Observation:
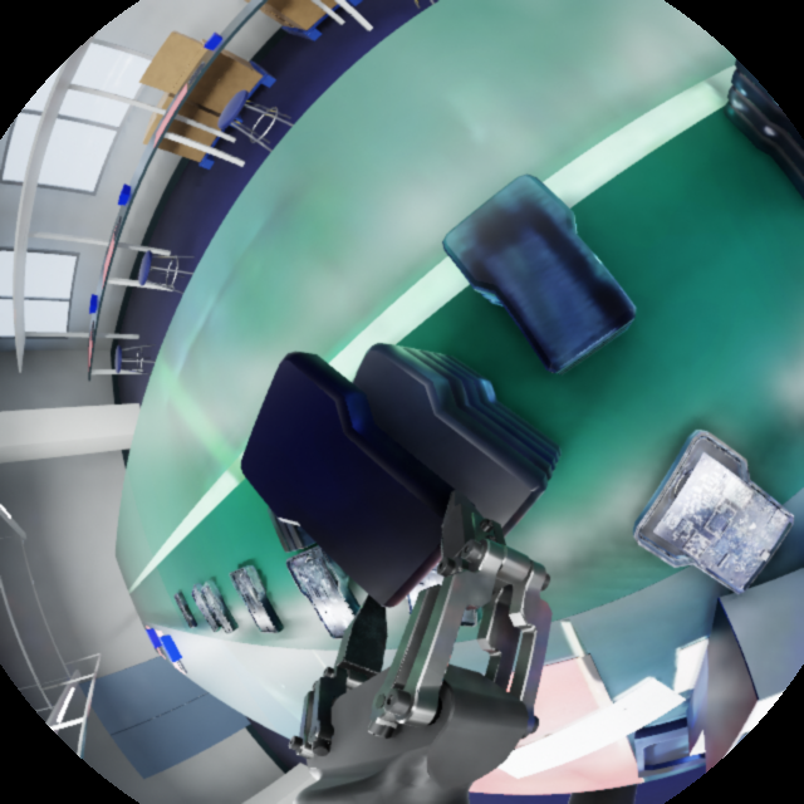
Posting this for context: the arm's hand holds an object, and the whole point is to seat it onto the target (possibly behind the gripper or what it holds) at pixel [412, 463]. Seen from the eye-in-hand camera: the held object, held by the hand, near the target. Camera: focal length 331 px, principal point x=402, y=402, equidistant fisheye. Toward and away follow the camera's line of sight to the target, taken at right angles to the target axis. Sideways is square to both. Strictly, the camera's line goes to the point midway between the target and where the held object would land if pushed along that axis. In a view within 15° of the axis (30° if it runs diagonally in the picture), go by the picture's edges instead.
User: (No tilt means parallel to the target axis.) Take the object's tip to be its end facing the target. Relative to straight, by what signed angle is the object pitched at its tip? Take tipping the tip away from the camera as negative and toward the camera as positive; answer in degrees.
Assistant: -5°
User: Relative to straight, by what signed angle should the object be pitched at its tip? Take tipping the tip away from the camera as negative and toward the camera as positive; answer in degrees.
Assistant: +5°
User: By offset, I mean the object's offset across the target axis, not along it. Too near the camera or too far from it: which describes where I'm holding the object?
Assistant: Too far from it.
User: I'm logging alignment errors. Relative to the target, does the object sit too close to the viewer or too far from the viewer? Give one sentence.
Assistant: It sits too far from the viewer.
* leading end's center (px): x=348, y=478
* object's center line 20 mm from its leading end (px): x=327, y=486
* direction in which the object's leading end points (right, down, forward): [0.45, -0.02, 0.89]
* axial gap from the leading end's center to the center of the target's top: 26.1 mm
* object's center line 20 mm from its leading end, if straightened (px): x=324, y=486
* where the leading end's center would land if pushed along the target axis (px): x=373, y=470
